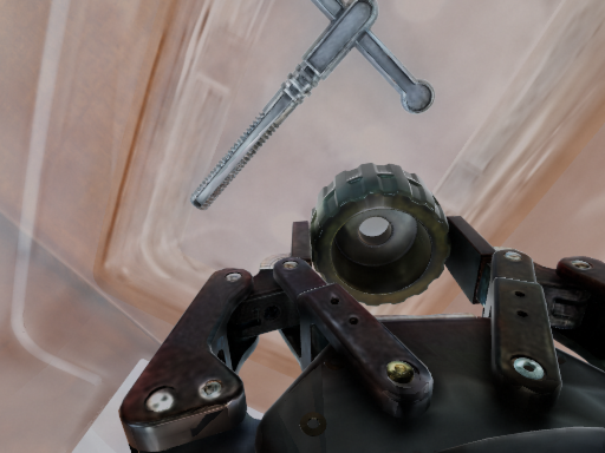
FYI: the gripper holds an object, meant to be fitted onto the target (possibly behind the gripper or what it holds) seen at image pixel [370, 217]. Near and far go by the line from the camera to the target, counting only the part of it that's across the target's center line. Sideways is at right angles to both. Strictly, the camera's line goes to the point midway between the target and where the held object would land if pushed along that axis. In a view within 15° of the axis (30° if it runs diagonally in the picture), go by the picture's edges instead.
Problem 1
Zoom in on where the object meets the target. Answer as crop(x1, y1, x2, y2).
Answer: crop(250, 140, 450, 340)
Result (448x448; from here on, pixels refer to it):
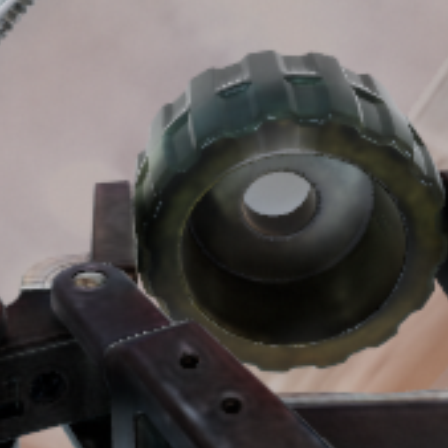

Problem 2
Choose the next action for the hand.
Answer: Swing the object's tail end 2.5 degrees to the right and 5.0 degrees nearer to the camera, pivoting on its leading end. Then push it straight on.

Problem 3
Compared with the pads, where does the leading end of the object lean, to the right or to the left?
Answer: right

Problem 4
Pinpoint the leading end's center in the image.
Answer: [274, 183]

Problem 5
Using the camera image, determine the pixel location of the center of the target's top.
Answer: [269, 173]

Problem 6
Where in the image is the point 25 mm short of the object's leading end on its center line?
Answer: [288, 242]

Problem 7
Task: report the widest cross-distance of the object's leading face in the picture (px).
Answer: 285 px

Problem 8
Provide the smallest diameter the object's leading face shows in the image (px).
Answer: 248 px

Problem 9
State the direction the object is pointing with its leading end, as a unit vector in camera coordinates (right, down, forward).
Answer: [0.06, -0.47, 0.88]

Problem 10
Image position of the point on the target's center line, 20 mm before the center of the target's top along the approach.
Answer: [281, 208]

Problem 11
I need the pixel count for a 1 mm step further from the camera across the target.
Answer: 4.1

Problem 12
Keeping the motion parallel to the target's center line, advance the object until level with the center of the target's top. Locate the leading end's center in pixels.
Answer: [270, 172]

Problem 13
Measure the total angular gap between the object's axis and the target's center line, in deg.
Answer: 5.5 degrees
